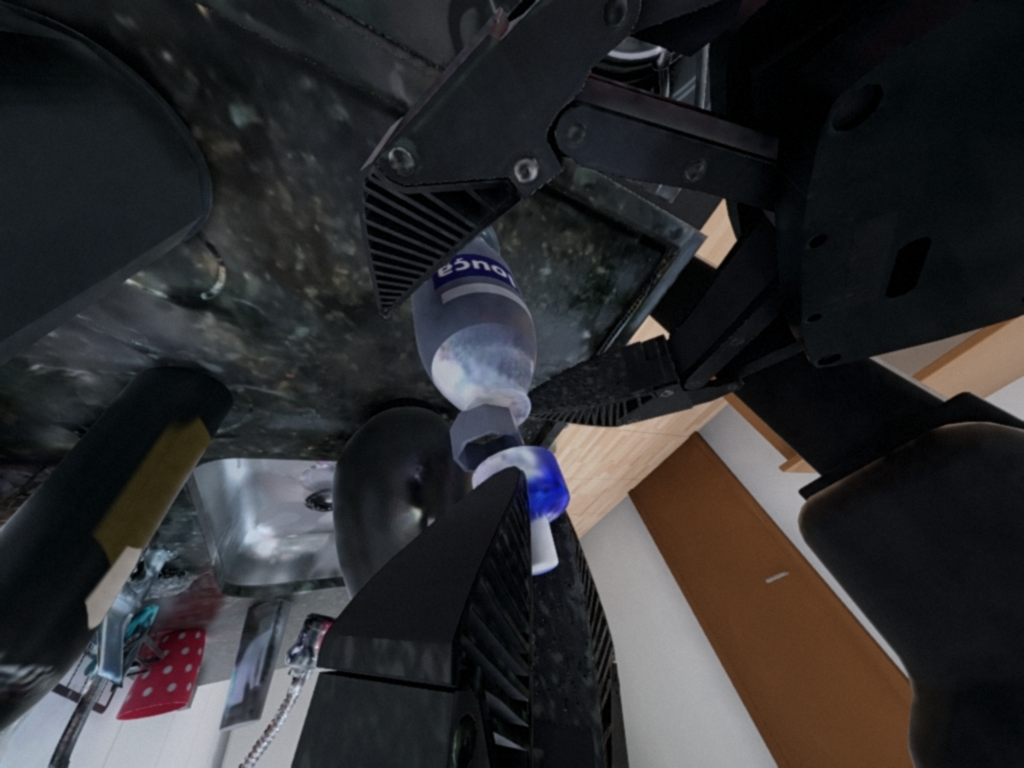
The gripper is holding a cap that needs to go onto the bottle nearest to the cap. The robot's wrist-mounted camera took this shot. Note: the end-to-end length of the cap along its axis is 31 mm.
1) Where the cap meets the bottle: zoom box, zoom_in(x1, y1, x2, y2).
zoom_in(380, 360, 610, 590)
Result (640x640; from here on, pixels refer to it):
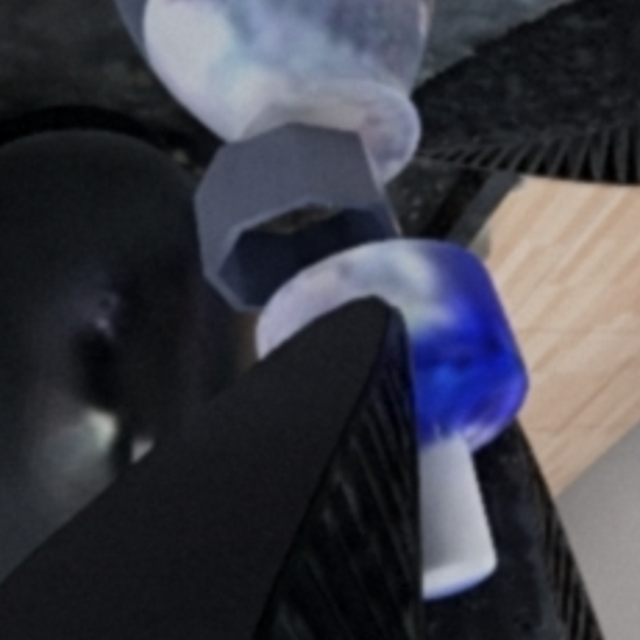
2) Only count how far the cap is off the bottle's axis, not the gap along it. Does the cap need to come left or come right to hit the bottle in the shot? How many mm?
Left, 6.5 mm
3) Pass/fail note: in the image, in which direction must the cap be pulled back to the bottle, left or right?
Left
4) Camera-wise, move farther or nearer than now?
Nearer
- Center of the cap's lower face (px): [375, 311]
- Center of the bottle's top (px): [306, 259]
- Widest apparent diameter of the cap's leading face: 243 px
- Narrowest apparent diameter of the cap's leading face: 127 px
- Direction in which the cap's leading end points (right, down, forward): [-0.23, -0.66, 0.71]
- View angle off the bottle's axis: 56°
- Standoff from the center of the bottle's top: 5.3 mm
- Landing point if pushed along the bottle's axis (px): [364, 275]
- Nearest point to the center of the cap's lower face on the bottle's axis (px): [315, 296]
